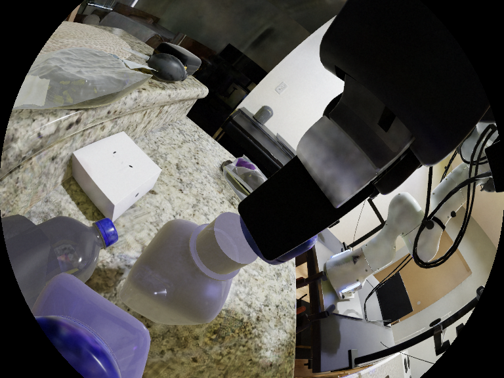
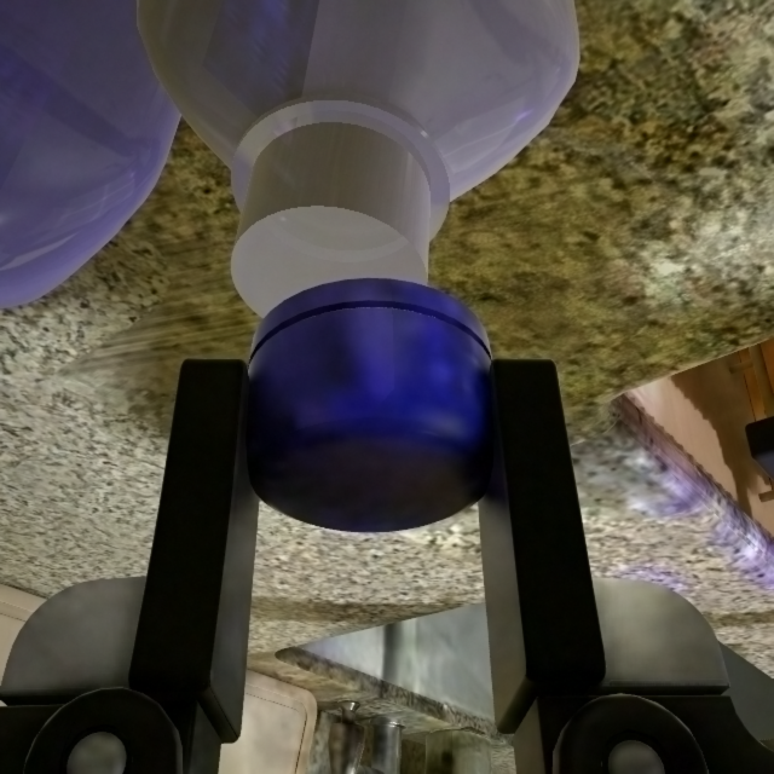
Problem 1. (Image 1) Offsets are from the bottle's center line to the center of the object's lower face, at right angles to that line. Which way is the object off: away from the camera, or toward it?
away

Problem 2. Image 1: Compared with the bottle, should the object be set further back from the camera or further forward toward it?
Further forward

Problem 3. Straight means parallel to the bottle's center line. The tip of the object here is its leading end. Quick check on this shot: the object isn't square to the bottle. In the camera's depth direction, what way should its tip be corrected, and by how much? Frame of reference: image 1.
Away from the camera, 4°

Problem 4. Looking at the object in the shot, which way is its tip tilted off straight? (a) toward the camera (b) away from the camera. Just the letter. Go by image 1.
a

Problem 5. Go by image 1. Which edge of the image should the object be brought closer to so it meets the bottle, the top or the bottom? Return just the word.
top

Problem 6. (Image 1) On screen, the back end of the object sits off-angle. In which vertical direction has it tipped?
Down

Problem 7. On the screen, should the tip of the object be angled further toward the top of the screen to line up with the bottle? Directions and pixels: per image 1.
No

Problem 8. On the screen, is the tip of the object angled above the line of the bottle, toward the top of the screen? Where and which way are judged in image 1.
Yes
